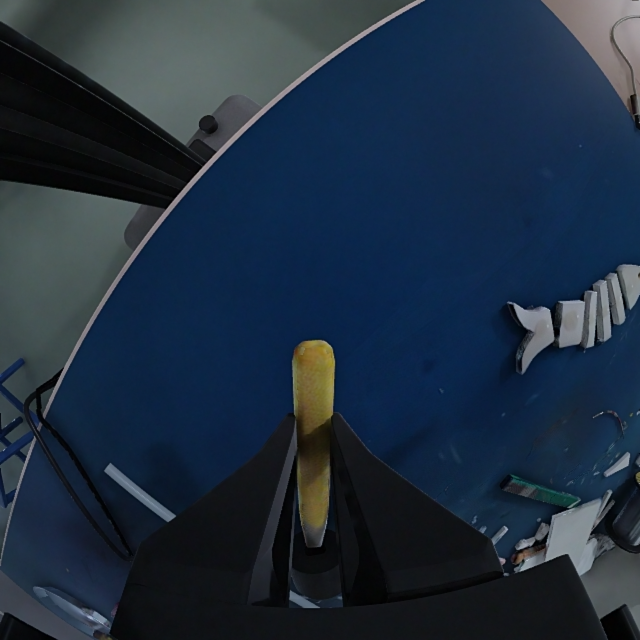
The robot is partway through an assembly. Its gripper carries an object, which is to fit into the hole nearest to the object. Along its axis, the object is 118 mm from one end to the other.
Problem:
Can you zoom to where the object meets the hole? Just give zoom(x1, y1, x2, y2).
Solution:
zoom(250, 480, 350, 580)
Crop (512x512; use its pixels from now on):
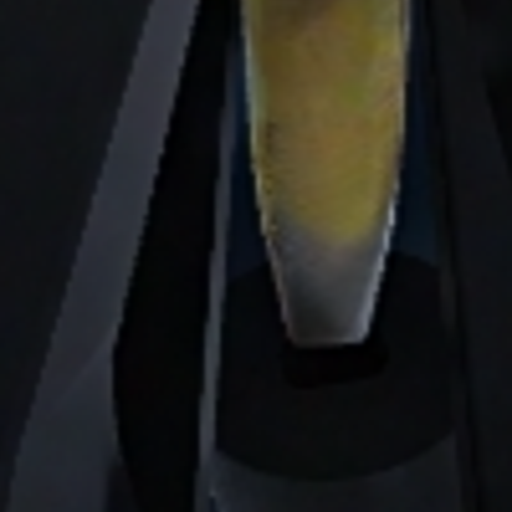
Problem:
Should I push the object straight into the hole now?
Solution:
Not yet. Tilt the object's tail end 6° left and 10° away from the camera, pivoting on its leading end. Shift the object 1 mm away from the camera. Then guide it straight in.
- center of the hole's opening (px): (332, 357)
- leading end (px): (327, 329)
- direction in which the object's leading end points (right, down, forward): [-0.01, 0.93, 0.37]
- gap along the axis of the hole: 6 mm
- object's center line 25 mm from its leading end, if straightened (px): (292, 177)
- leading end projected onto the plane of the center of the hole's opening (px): (335, 360)
